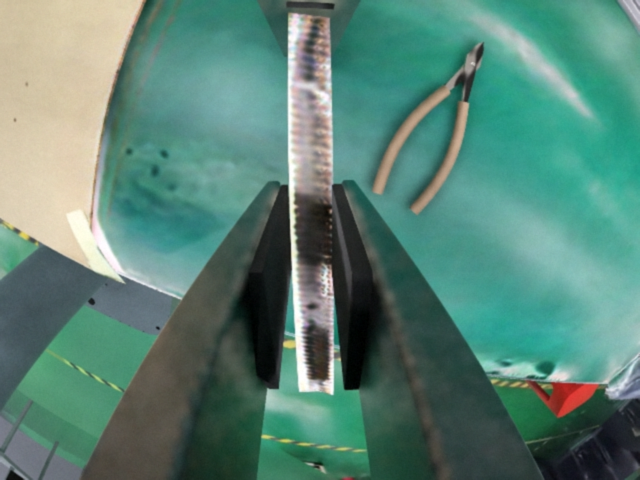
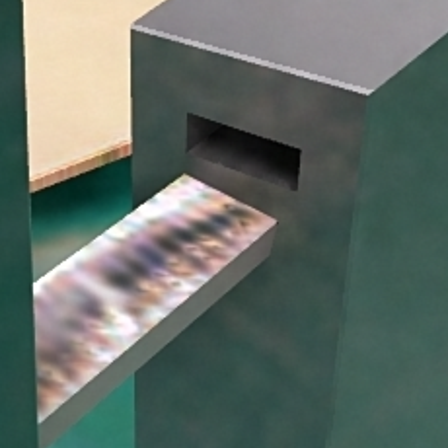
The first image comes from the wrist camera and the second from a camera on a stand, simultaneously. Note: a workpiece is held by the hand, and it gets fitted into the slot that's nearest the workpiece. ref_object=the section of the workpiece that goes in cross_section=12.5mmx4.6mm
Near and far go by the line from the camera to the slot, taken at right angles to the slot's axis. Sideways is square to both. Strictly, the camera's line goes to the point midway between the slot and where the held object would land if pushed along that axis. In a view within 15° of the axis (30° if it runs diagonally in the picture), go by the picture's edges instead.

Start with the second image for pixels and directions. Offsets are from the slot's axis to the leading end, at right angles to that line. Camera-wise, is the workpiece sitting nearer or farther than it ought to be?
farther
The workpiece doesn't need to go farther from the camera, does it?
No, it doesn't.
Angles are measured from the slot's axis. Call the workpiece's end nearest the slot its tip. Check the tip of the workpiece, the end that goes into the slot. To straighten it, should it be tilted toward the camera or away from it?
Toward the camera
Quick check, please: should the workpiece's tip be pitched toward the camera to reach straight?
Yes
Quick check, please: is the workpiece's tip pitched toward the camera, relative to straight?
No
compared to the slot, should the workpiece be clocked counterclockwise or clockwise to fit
counterclockwise
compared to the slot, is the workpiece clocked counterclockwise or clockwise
clockwise
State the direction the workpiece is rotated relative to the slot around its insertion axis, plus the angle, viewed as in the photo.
clockwise, 5°
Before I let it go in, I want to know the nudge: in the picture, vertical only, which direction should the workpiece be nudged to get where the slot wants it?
Up
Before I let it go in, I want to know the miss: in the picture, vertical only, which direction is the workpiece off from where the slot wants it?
Down
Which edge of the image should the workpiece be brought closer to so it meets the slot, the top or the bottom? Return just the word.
top
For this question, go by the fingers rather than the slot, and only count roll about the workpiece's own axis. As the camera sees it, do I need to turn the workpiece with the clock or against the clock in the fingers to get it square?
against
